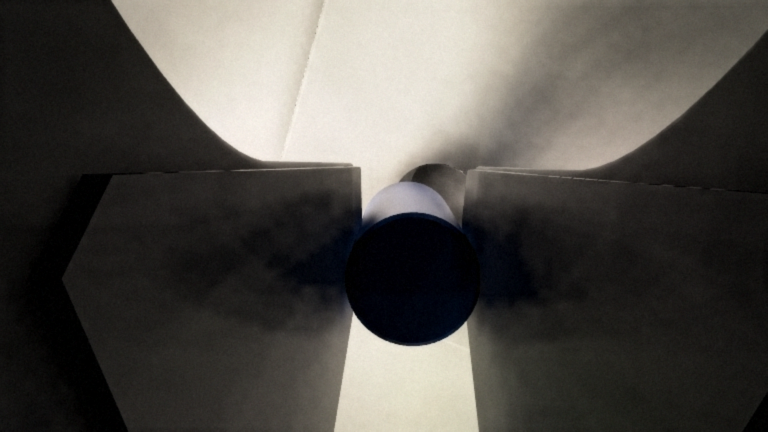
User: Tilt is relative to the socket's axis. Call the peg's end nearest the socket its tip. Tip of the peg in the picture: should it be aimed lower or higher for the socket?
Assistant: higher

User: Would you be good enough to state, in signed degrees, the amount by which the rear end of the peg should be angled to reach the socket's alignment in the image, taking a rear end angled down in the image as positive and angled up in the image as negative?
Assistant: +6°

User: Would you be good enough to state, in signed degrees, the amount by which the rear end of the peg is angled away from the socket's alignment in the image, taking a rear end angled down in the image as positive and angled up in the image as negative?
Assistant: -6°

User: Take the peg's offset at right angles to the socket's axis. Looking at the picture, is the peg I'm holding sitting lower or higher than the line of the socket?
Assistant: lower

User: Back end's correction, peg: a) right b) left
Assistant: b

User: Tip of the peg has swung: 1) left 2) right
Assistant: 1

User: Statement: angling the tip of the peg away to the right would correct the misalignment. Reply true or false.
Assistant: true

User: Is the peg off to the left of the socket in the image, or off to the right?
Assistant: It's off to the left.
